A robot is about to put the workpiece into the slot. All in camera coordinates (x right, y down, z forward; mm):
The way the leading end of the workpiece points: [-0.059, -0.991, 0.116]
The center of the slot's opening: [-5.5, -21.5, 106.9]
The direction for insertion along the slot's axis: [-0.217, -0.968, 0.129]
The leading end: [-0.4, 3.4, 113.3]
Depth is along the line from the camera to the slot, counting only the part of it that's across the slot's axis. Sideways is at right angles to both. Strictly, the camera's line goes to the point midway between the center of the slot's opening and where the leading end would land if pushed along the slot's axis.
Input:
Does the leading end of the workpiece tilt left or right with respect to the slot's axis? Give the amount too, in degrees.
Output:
9° right
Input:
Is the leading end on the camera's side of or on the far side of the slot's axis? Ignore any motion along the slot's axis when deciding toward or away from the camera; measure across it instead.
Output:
far side
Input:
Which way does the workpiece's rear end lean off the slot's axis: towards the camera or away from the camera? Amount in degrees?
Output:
1° away
